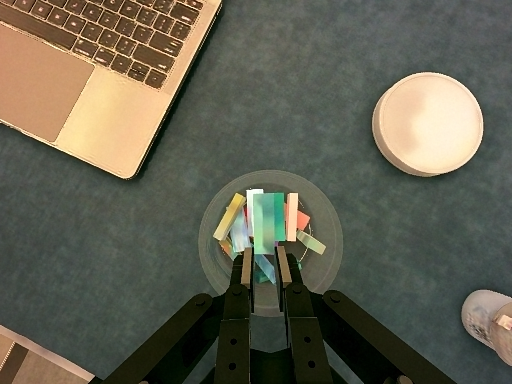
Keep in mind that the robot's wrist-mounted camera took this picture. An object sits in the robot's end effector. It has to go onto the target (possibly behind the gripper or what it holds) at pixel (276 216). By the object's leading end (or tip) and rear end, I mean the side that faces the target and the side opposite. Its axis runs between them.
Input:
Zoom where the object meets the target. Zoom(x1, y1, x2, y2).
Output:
zoom(210, 170, 320, 280)
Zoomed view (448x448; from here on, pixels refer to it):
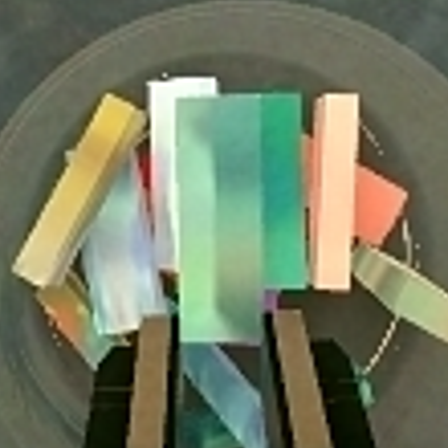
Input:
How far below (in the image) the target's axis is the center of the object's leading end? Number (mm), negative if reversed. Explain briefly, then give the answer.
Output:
Leading end at (218, 214), target at (270, 190)
Gap along the axis ≈ 33.6 mm
Pushed straight on, it lands at (212, 207)
Its miss has a component of 16.4 px down in the image
Scale that way ≈ 4.69 px/mm
Offset = 16.4 / 4.69 = 3.5 mm
Answer: 3.5
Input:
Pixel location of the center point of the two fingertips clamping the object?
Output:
(223, 382)
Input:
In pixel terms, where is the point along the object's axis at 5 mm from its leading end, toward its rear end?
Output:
(220, 217)
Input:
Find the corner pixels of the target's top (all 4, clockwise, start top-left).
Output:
(233, 93), (301, 91), (308, 289), (239, 291)
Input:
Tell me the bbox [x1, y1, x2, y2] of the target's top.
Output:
[233, 91, 308, 291]
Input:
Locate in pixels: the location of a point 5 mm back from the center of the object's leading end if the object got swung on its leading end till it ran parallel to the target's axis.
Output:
(219, 215)
